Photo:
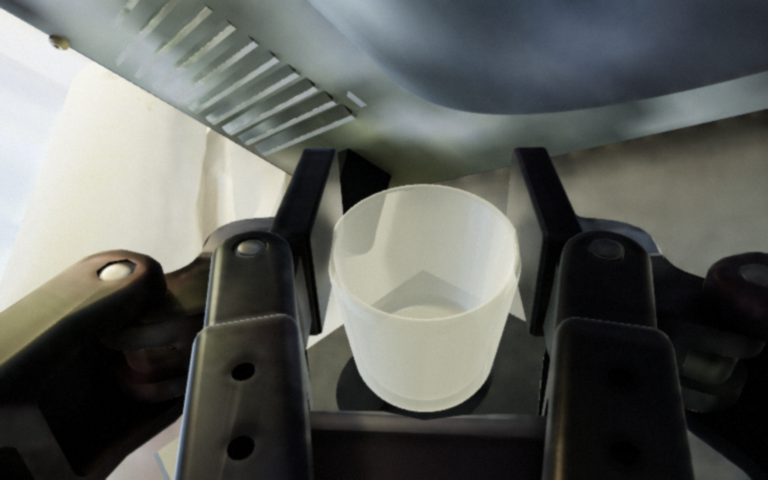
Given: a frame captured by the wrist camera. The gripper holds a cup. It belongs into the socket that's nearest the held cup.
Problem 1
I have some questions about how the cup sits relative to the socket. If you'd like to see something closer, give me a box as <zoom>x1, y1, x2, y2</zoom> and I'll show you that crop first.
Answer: <zoom>260, 90, 650, 480</zoom>
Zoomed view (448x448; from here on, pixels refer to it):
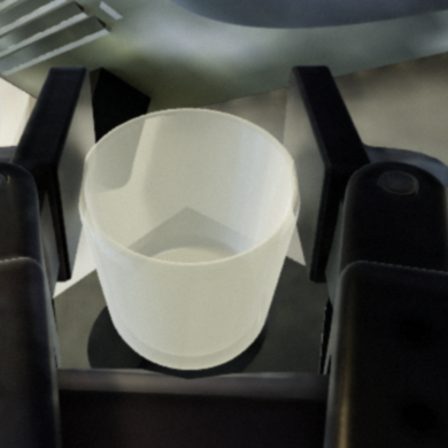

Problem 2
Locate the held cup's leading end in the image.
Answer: (187, 303)

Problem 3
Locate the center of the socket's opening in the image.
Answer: (176, 326)

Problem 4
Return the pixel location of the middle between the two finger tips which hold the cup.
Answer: (186, 112)

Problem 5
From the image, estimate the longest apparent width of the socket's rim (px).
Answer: 187

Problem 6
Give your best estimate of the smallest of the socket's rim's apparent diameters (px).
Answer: 131

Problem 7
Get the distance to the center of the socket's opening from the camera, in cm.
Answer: 15.1 cm

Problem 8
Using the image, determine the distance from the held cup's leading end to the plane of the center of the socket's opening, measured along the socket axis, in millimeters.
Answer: 6

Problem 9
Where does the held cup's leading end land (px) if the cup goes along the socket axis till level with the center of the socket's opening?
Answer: (194, 322)

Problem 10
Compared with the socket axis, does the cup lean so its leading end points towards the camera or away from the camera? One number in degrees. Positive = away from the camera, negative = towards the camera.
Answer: 17

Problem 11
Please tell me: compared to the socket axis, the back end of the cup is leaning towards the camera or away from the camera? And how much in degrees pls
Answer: 17° towards

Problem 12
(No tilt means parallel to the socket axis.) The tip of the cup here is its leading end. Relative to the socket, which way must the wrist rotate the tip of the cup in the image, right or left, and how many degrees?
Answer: Right, 10 degrees

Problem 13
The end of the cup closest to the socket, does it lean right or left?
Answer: It leans left.

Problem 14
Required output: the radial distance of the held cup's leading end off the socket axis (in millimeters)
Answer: 4
